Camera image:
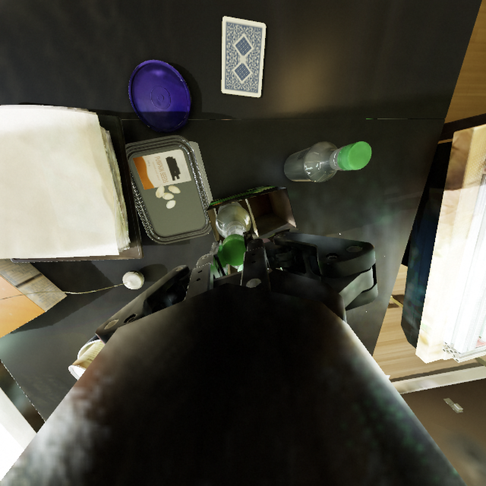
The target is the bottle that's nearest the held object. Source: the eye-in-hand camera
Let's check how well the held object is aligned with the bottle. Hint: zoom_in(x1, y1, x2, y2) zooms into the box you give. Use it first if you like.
zoom_in(200, 190, 300, 290)
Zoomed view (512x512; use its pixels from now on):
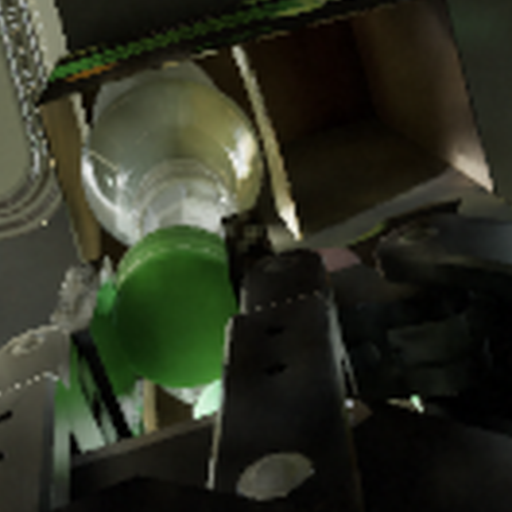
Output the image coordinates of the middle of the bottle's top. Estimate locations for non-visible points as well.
[192, 243]
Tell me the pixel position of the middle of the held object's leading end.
[182, 287]
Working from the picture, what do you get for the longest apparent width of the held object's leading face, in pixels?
133 px
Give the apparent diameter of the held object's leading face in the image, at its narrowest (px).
123 px
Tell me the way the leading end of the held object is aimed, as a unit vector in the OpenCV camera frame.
[-0.06, -0.35, 0.94]
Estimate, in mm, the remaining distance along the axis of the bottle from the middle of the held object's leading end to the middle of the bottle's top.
Hard to tell at this size: probably 17 to 36 mm. A closer look would settle it.
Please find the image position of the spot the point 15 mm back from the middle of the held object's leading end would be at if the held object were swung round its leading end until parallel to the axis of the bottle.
[188, 318]
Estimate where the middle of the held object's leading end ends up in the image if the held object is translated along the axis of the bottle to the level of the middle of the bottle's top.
[175, 253]
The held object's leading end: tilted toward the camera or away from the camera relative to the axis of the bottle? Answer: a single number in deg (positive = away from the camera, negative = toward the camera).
0
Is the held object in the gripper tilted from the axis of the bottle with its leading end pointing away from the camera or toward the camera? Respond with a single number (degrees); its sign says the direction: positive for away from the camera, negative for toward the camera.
0
